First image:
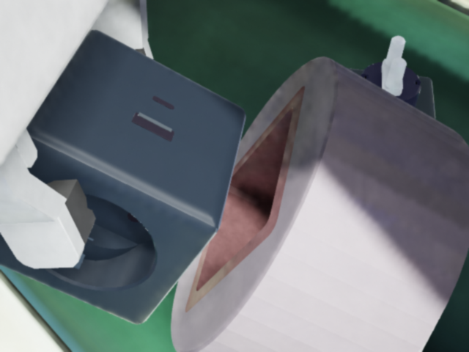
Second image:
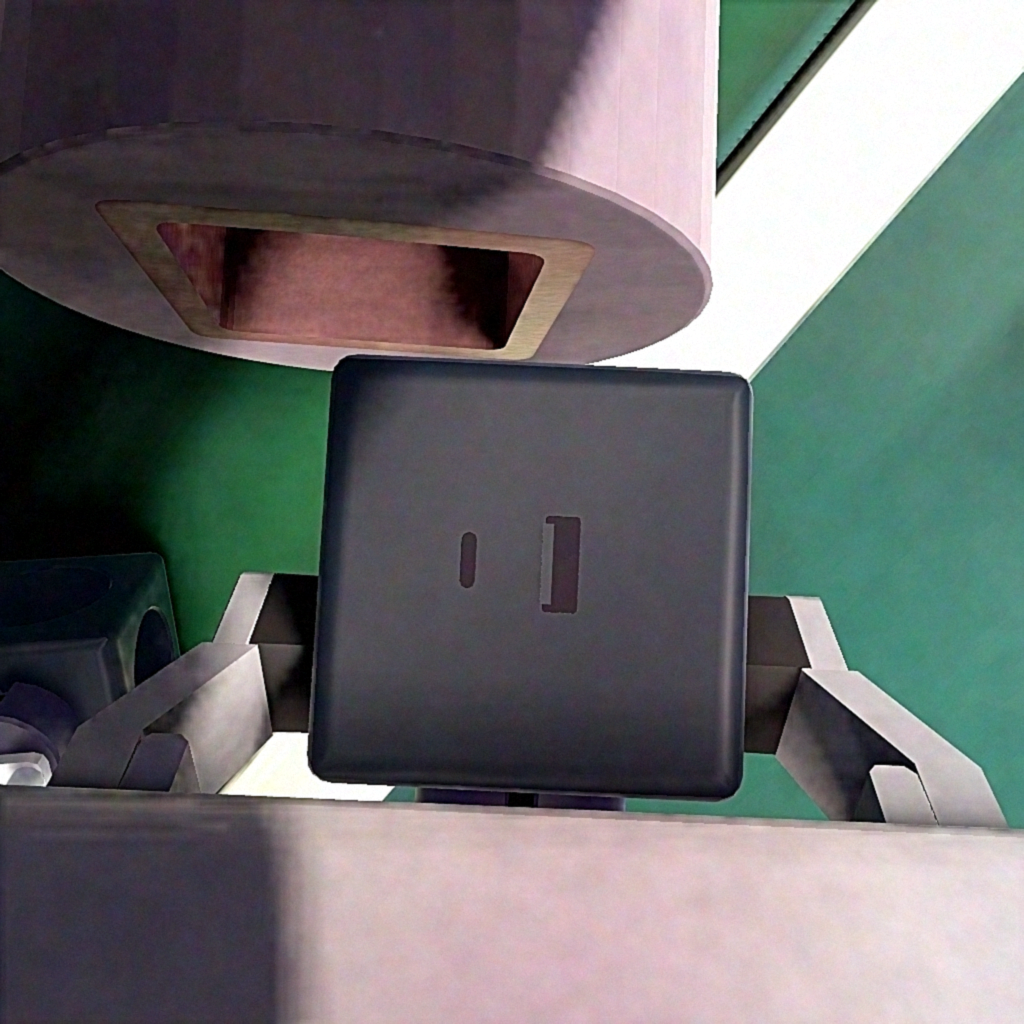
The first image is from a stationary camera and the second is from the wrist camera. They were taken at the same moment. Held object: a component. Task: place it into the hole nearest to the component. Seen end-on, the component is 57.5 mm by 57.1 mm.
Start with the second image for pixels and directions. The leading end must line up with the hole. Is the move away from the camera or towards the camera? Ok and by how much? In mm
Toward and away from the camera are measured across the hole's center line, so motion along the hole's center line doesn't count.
15 mm away
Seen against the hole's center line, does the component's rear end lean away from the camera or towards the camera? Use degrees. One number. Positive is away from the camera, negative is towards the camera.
0
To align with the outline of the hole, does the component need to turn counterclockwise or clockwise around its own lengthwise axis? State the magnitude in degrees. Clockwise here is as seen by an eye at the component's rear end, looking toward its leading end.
8° clockwise
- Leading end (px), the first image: (198, 218)
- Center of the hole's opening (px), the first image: (244, 199)
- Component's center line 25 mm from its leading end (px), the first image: (128, 184)
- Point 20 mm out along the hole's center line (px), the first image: (197, 176)
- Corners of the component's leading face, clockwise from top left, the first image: (250, 113), (223, 231), (145, 327), (181, 210)
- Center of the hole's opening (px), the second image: (360, 297)
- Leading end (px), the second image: (538, 396)
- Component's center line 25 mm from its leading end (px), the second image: (531, 550)
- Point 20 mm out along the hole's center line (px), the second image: (354, 409)
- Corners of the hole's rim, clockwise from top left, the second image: (149, 219), (548, 253), (503, 350), (222, 330)
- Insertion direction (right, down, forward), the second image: [0.04, -1.00, 0.09]
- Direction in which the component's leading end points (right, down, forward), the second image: [0.05, -1.00, 0.08]
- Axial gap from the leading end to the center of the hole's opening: 19 mm
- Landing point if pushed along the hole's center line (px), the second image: (543, 282)
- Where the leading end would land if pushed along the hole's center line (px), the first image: (249, 243)
